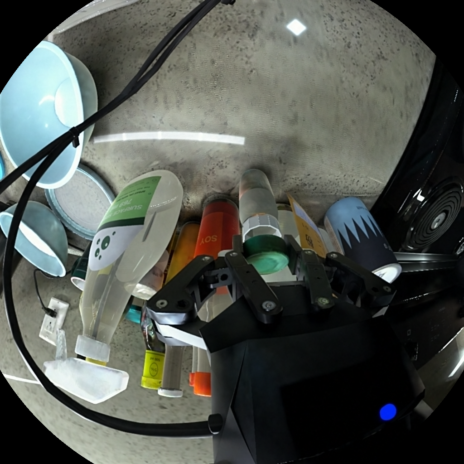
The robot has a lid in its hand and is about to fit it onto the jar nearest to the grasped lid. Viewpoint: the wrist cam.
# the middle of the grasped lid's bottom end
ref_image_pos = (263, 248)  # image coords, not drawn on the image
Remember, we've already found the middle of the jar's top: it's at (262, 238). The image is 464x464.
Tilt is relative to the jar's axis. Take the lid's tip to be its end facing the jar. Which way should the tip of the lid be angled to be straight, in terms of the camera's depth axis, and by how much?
Away from the camera, 4°

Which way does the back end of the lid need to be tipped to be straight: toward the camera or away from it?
The back end needs to be tipped toward the camera.

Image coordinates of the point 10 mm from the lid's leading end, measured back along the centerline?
(264, 257)

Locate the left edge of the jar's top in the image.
(242, 241)

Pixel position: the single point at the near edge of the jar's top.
(260, 225)

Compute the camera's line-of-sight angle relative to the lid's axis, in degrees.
56

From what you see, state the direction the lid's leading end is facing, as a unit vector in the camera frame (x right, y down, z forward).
[-0.01, -0.77, 0.63]

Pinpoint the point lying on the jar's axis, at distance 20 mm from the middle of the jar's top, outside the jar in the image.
(264, 256)

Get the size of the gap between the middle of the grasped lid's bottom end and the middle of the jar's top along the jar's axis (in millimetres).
11.6

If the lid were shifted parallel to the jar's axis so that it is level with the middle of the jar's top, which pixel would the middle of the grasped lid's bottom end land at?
(261, 238)

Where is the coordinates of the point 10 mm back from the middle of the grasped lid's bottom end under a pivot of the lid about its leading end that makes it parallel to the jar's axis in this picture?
(264, 257)
